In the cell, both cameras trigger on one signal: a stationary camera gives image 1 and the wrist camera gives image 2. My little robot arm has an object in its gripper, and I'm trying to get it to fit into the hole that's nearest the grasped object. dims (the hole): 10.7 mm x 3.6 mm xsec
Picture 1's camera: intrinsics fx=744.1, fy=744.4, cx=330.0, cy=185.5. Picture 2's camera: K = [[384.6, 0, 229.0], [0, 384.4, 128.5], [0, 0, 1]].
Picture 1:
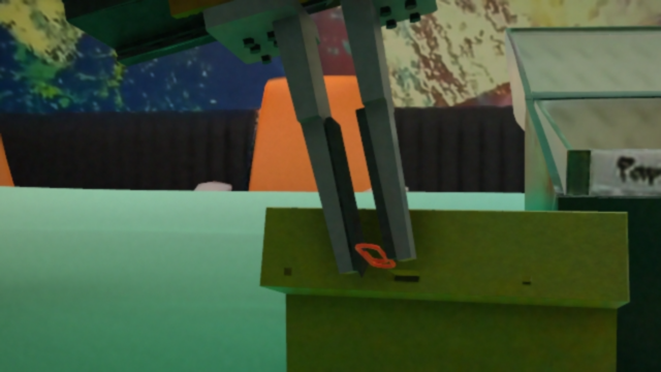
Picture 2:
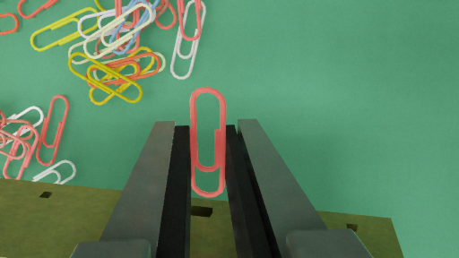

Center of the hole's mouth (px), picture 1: [402, 275]
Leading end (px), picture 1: [385, 266]
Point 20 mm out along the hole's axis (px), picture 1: [392, 268]
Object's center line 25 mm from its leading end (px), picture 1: [368, 247]
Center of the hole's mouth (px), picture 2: [190, 210]
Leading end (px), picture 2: [207, 197]
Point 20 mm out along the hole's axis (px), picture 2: [187, 136]
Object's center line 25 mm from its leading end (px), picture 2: [205, 98]
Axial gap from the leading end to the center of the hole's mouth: 6 mm
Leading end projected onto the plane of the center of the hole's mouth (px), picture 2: [207, 217]
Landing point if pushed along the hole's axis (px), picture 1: [388, 268]
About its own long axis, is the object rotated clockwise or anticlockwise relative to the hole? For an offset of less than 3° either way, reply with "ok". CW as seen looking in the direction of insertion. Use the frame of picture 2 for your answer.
ok
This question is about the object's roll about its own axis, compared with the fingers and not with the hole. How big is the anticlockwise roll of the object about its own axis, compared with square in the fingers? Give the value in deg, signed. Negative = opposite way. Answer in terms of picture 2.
-15
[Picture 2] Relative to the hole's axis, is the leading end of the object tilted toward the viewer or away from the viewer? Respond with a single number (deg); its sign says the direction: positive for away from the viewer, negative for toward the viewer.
5
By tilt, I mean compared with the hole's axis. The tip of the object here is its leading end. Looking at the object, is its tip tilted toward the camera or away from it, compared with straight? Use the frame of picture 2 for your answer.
away
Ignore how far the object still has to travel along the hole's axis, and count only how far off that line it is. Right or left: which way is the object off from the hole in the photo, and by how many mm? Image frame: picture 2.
Right, 4 mm
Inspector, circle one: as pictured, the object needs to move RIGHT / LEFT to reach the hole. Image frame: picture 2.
Left
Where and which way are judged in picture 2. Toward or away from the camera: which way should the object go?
Away from the camera
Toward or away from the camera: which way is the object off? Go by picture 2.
Toward the camera
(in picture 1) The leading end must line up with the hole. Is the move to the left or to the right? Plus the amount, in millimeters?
Right, 4 mm
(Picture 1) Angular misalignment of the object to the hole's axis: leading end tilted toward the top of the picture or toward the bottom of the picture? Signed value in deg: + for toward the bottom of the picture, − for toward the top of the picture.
5
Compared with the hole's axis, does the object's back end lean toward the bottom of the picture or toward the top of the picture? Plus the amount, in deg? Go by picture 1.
Up, 5°
